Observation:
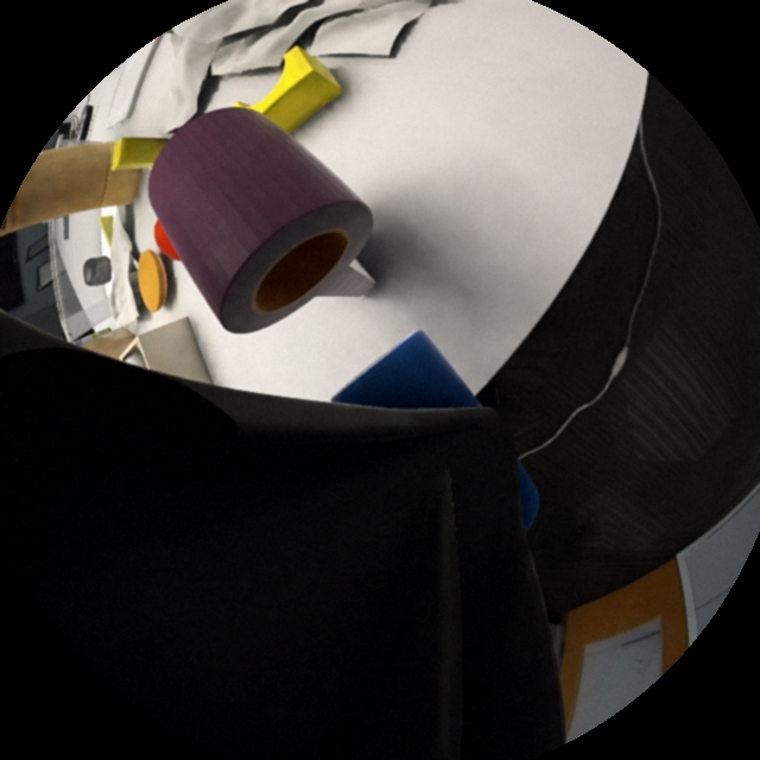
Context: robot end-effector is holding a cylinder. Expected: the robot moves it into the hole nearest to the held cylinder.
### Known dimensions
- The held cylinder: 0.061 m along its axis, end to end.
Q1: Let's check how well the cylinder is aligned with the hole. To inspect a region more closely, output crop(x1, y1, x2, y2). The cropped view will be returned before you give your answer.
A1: crop(190, 150, 530, 490)
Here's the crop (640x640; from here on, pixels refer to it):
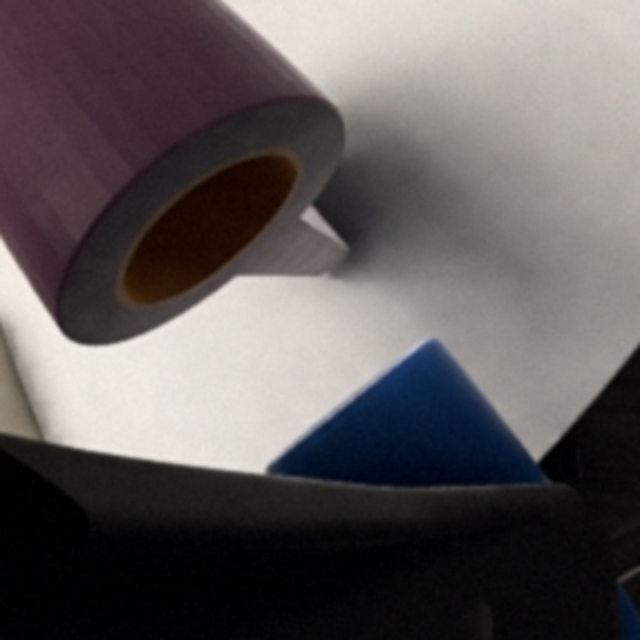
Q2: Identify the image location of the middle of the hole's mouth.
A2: (211, 234)
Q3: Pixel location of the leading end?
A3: (345, 400)
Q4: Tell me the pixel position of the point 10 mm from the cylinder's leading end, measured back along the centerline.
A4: (392, 457)
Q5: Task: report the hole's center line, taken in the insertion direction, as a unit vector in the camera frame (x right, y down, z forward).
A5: [-0.63, -0.77, -0.08]
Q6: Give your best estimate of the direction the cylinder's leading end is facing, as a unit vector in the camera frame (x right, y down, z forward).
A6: [-0.63, -0.77, -0.09]
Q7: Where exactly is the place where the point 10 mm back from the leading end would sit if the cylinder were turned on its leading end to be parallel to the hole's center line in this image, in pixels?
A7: (392, 457)
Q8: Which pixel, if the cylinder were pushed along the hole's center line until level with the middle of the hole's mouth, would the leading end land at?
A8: (205, 229)
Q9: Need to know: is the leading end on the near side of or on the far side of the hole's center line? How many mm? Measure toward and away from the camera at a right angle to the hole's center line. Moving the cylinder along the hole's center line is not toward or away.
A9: 3.0 mm to the near side
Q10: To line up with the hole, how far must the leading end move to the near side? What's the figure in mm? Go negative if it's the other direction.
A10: -3.0
